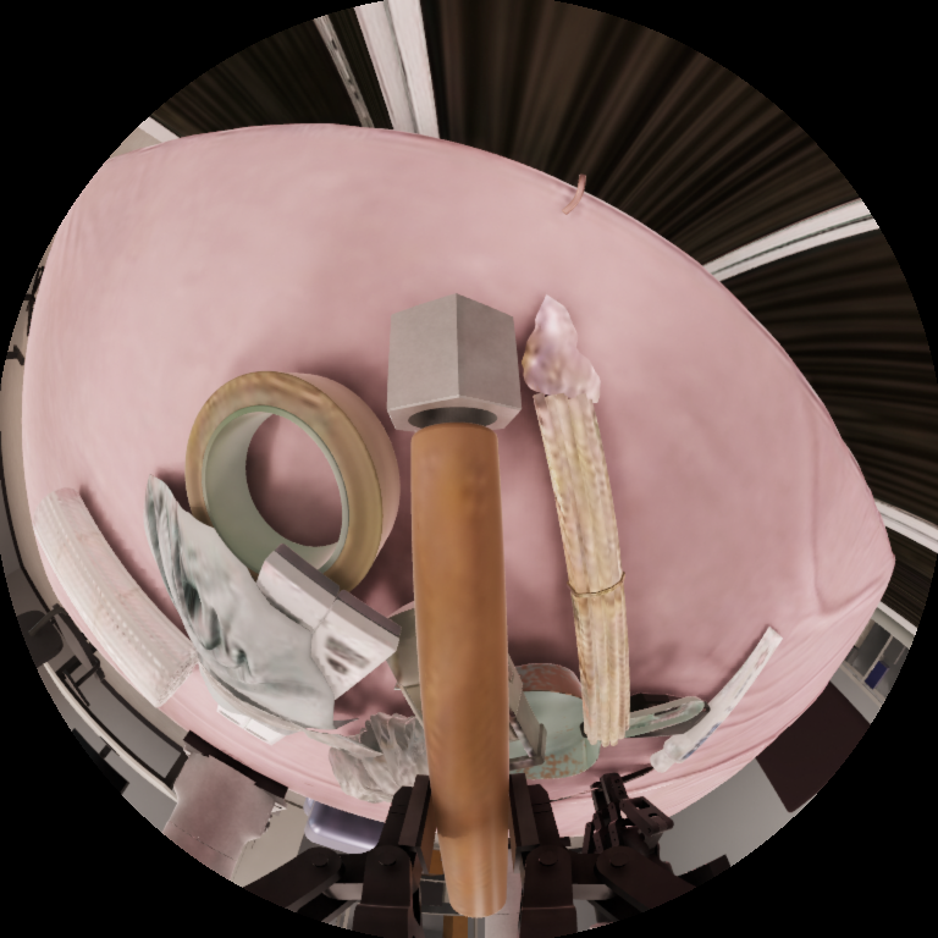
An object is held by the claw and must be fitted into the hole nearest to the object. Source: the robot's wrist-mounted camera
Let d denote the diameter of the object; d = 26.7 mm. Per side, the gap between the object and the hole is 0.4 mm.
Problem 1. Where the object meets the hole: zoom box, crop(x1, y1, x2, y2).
crop(250, 380, 640, 770)
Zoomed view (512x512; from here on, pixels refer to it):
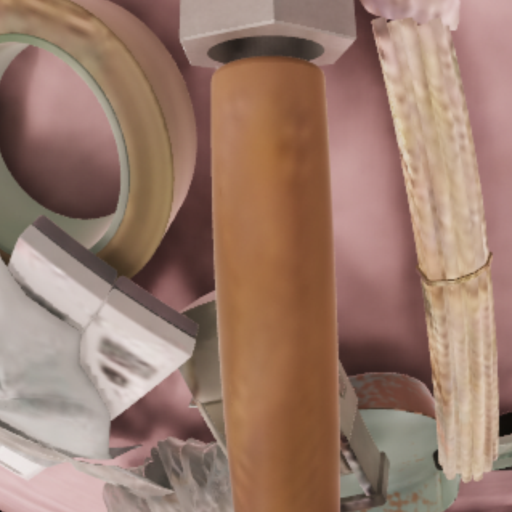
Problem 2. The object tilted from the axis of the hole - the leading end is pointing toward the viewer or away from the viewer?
Away
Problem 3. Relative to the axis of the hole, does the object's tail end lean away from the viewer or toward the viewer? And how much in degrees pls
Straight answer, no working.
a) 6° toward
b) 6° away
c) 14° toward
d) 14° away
a
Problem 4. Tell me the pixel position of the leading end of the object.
(267, 73)
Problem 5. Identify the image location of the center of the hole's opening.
(265, 53)
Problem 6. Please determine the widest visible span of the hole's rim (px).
117 px
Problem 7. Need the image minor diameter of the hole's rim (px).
31 px
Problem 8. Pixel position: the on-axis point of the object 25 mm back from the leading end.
(271, 179)
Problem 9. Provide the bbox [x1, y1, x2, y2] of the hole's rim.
[207, 35, 324, 66]
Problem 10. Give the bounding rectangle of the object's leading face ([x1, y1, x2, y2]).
[211, 53, 324, 89]
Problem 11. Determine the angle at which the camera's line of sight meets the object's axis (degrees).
71°
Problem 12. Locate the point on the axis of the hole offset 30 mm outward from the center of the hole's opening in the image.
(269, 183)
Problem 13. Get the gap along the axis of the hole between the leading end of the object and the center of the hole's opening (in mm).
4 mm
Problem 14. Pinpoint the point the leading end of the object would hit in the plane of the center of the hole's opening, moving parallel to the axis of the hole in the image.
(267, 55)
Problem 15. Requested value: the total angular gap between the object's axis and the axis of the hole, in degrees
6°
